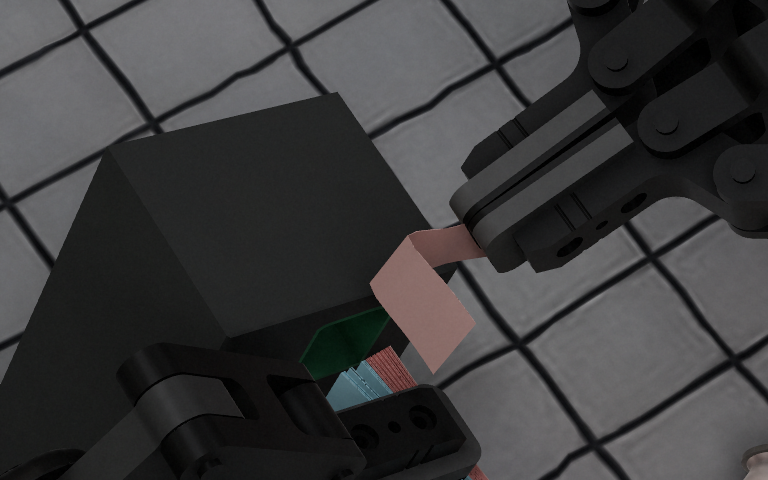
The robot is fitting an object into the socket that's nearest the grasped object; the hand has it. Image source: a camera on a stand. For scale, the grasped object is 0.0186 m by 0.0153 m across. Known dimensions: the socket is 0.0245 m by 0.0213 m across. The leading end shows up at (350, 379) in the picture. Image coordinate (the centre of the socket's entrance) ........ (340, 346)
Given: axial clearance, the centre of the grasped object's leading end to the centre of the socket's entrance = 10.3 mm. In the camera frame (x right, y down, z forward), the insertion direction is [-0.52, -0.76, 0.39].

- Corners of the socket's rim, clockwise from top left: (322, 326), (396, 303), (357, 365), (285, 389)
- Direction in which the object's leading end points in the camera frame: [-0.66, -0.70, 0.27]
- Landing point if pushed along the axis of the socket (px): (327, 344)
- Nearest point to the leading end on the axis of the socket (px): (363, 382)
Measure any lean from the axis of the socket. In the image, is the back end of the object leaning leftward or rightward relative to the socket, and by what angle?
Rightward, 9°
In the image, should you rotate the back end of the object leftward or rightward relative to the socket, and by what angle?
Leftward, 9°
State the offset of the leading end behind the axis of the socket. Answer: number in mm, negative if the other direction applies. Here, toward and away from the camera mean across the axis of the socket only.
-5.6
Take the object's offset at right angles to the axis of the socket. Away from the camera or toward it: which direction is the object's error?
Toward the camera.
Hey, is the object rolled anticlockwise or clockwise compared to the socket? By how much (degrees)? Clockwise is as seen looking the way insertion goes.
0°
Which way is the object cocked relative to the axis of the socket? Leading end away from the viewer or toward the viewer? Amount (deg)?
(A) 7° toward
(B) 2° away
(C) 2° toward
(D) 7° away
A
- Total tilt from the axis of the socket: 11°
